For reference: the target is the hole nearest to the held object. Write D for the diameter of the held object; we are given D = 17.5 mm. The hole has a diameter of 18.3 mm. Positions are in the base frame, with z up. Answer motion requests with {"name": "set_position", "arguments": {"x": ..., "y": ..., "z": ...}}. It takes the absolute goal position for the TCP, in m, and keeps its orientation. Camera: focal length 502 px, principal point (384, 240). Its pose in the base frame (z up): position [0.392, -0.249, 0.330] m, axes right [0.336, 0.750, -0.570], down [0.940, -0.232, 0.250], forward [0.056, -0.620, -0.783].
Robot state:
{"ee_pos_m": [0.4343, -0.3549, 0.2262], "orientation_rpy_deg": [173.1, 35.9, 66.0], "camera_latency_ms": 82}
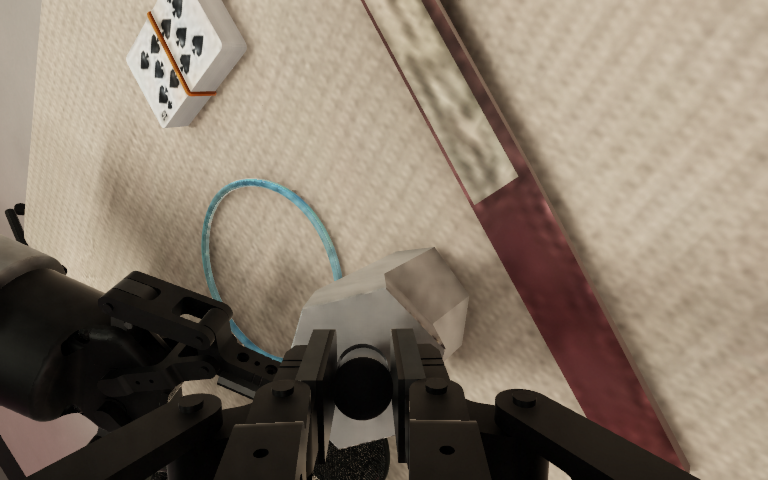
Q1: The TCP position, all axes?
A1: [0.4343, -0.3549, 0.2262]
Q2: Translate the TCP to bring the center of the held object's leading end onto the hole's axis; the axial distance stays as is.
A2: {"name": "set_position", "arguments": {"x": 0.4343, "y": -0.3552, "z": 0.2264}}
